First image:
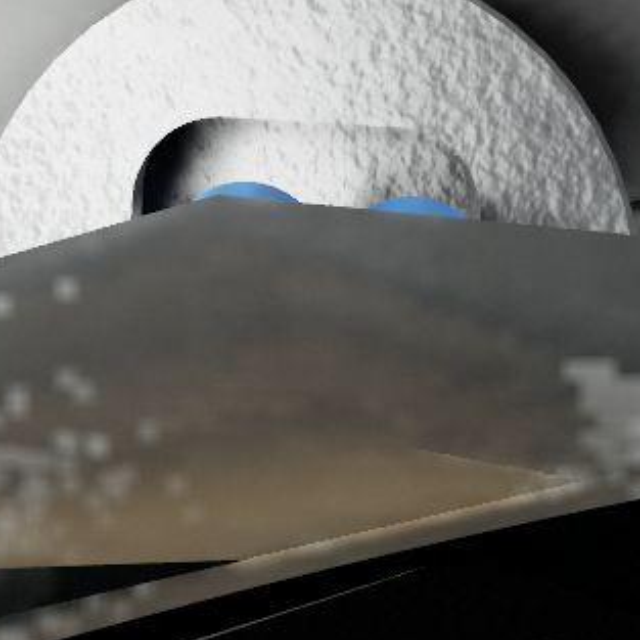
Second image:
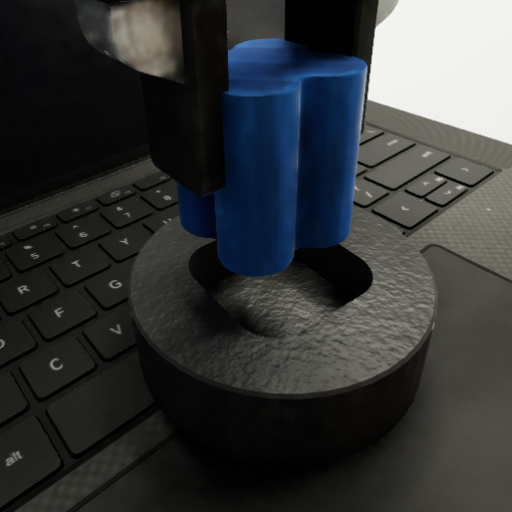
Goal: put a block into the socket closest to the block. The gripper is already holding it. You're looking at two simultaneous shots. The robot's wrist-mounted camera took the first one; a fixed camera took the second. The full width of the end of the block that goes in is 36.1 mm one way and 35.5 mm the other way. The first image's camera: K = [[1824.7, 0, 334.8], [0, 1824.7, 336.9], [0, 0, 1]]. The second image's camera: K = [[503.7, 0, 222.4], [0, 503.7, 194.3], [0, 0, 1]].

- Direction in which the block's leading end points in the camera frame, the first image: [-0.01, -0.21, 0.98]
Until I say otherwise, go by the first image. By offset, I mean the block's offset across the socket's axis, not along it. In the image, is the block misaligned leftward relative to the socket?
No
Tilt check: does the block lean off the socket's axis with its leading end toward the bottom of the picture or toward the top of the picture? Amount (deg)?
1.1° up
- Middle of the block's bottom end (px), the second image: (262, 223)
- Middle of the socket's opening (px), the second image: (277, 267)
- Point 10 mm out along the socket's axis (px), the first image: (301, 312)
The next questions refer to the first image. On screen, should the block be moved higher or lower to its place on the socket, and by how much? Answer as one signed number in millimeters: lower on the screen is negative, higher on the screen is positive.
+3.7 mm
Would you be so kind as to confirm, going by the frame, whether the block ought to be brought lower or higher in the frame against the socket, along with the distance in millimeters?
Higher, 3.7 mm
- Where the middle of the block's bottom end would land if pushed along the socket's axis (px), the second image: (262, 264)
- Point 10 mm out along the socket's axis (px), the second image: (278, 237)
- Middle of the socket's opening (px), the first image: (300, 297)
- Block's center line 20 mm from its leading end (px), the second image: (262, 152)
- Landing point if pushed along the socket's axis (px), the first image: (318, 328)
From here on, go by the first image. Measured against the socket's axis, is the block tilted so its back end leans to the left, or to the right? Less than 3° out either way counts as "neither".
neither
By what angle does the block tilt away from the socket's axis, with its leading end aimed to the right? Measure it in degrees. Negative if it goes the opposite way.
1.0
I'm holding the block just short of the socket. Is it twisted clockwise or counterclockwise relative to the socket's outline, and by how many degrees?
Clockwise, 1.6 degrees.
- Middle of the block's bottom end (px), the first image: (320, 350)
